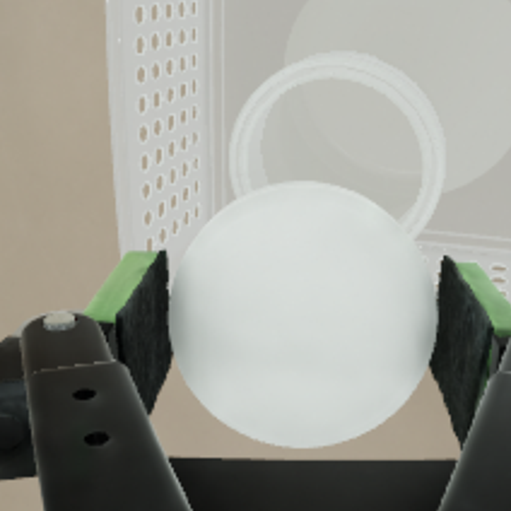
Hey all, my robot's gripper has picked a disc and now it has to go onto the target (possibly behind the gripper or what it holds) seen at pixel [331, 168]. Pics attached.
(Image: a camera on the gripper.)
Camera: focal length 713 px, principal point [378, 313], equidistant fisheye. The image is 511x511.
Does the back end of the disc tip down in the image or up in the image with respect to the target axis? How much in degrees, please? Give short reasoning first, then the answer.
Leading end at [302, 308]
10 mm back along its center line: [302, 321]
If it were straight, that would be at [290, 330]
The difference has a component of 8.8 px up in the image
At about 4.57 px/mm, that's 8.8 / 4.57 = 1.9 mm
Its back end leans asin(1.9 / 10) = 11° that way, so its leading end points down in the image
So: 11° up
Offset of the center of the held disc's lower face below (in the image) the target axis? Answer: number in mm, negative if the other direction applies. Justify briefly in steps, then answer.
Leading end at [302, 308], target at [331, 168]
Gap along the axis ≈ 9.8 mm
Pushed straight on, it lands at [312, 288]
Its miss has a component of 121.9 px down in the image
Scale that way ≈ 4.44 px/mm
Offset = 121.9 / 4.44 = 27.5 mm
So: 27.5
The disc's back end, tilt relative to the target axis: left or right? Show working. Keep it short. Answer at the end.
Leading end at [302, 308]
10 mm back along its center line: [302, 321]
If it were straight, that would be at [290, 330]
The difference has a component of 12.1 px right
At about 4.98 px/mm, that's 12.1 / 4.98 = 2.4 mm
Its back end leans asin(2.4 / 10) = 14° that way, so its leading end points left
So: right
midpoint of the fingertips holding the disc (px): [303, 300]
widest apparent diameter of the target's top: 219 px
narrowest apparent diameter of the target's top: 208 px
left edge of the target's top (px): [225, 166]
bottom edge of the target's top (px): [334, 271]
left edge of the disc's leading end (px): [176, 308]
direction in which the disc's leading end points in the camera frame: [-0.11, -0.26, 0.96]
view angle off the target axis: 19°
